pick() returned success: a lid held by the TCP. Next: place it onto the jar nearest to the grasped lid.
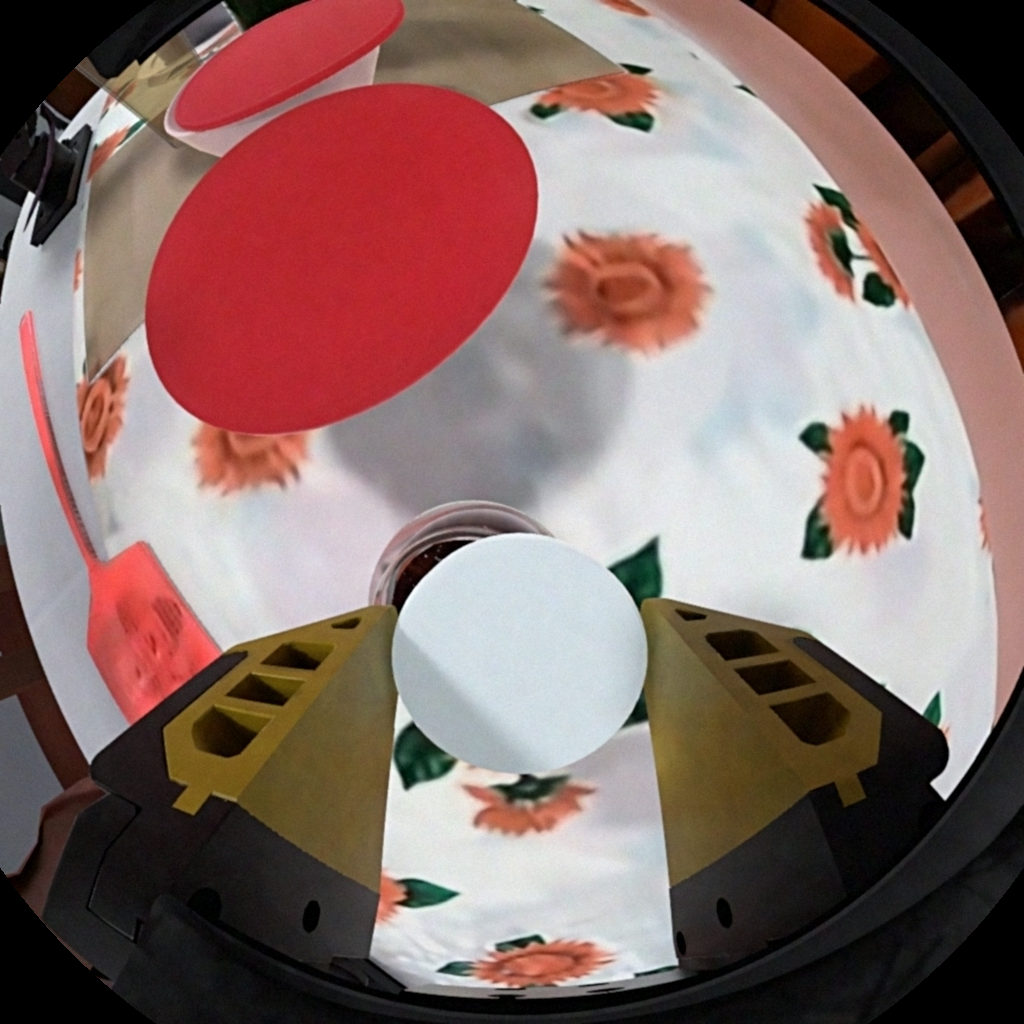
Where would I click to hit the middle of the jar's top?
(464, 629)

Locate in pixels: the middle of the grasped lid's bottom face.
(519, 652)

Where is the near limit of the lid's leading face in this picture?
(546, 536)

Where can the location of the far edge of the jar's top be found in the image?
(446, 714)

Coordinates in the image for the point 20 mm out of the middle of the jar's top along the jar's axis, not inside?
(452, 655)

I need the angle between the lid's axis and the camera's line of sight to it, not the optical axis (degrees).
19°

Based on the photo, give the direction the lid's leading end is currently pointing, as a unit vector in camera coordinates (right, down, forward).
[0.01, -0.01, 1.00]

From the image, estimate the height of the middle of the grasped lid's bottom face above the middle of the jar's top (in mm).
9.7 mm

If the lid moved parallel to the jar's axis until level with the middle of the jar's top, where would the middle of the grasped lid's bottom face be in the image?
(519, 640)

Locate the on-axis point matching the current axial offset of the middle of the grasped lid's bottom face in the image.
(458, 641)

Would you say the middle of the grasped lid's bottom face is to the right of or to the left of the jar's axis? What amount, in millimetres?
right, 14.6 mm
